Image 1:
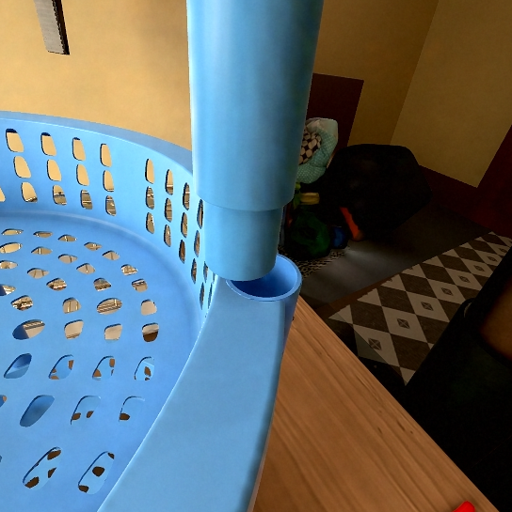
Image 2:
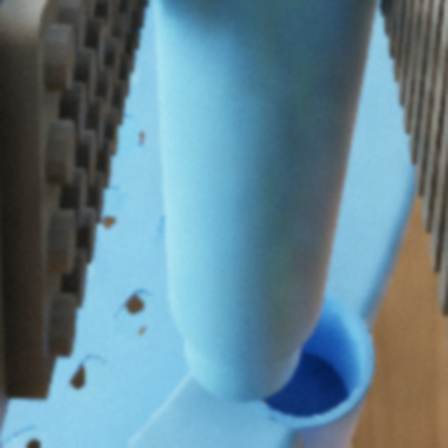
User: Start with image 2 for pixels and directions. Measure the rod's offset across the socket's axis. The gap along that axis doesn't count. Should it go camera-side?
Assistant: No.
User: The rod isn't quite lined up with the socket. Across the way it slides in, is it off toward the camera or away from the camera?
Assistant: toward
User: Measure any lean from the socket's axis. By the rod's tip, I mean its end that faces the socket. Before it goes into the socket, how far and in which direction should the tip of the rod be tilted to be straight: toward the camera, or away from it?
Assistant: 3° away from the camera
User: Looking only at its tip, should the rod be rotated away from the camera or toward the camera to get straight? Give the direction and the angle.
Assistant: Away from the camera, 3°
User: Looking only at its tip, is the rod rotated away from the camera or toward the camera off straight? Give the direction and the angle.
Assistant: Toward the camera, 3°
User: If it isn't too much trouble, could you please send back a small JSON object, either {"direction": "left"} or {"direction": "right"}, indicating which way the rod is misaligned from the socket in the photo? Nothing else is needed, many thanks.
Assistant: {"direction": "left"}
